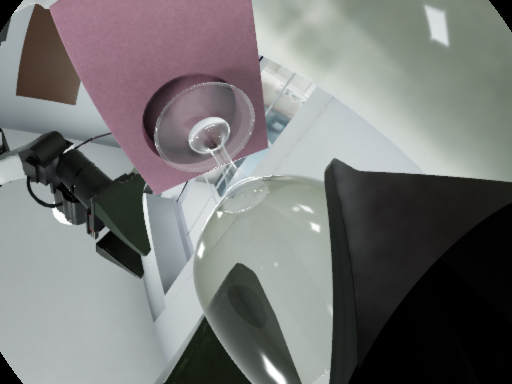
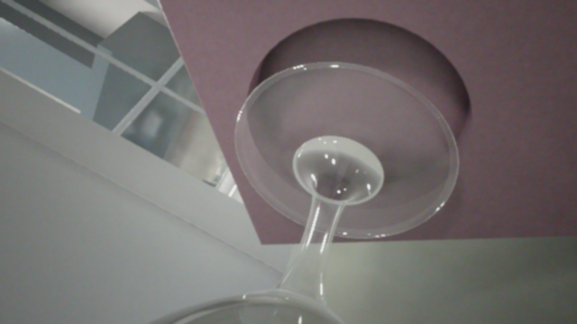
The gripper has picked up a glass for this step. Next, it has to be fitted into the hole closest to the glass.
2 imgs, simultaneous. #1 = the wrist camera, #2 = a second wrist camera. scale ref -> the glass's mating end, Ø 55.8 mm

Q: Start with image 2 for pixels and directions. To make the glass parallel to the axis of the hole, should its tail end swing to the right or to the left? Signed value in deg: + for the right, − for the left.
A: 2

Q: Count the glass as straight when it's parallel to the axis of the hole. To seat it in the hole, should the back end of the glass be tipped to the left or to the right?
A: right

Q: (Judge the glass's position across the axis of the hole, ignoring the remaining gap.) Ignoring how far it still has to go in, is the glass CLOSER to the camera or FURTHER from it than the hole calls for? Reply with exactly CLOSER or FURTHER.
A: FURTHER

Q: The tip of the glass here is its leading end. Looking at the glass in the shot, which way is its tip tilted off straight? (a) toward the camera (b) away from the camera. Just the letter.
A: a

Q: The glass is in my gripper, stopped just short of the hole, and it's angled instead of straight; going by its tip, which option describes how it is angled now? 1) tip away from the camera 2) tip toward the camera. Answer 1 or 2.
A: 2

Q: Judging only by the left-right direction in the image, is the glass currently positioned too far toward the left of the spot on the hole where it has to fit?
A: Yes

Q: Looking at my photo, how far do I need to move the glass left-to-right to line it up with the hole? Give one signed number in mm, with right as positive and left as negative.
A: +1.0 mm
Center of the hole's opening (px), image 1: [194, 123]
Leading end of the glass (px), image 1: [206, 130]
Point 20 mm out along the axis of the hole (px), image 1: [201, 142]
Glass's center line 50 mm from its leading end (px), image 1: [247, 200]
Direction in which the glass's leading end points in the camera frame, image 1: [-0.46, -0.72, 0.52]
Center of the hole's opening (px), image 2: [353, 126]
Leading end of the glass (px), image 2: [341, 158]
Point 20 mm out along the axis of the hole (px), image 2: [342, 174]
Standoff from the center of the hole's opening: 7.0 mm
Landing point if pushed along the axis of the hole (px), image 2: [345, 142]
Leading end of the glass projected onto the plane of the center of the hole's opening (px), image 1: [203, 124]
